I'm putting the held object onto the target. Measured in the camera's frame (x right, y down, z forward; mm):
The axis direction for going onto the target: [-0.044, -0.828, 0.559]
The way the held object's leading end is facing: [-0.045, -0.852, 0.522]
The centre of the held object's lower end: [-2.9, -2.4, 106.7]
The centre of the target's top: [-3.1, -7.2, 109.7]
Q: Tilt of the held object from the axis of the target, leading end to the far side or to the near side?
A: near side
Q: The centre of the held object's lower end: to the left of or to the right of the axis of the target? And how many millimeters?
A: 0.0 mm
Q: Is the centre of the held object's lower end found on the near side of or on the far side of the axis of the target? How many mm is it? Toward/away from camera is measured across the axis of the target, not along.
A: far side, 0.1 mm
